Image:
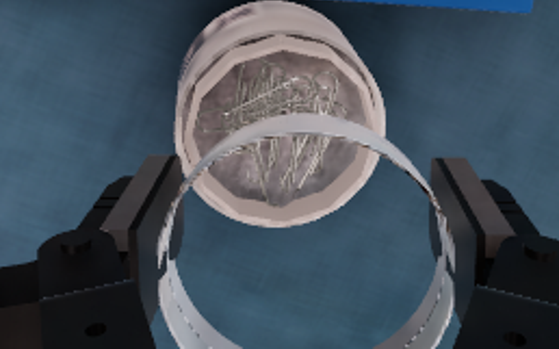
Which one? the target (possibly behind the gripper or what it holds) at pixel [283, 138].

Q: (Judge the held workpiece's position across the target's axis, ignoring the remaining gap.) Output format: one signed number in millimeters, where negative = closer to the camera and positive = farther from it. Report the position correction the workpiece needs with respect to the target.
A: -9
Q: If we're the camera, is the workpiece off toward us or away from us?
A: away from us
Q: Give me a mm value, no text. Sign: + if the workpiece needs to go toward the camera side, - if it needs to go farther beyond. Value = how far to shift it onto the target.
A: 9
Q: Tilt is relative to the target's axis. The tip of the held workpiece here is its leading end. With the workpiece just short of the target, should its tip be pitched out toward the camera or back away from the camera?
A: Out toward the camera
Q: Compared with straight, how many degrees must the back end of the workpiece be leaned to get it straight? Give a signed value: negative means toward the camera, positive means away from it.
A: +7°
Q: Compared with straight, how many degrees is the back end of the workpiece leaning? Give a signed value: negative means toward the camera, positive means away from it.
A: -7°
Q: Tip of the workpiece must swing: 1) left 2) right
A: 1
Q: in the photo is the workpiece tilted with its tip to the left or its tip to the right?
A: right
